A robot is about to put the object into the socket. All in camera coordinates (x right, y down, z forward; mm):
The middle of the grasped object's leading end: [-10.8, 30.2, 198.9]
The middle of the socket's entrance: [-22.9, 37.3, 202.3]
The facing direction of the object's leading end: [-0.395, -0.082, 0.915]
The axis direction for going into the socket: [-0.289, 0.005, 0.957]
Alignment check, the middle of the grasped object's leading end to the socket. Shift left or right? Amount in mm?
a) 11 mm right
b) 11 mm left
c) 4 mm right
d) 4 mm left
b
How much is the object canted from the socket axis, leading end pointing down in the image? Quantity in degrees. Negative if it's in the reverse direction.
-5
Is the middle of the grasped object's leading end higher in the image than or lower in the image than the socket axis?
higher
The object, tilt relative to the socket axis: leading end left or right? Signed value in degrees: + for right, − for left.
-7
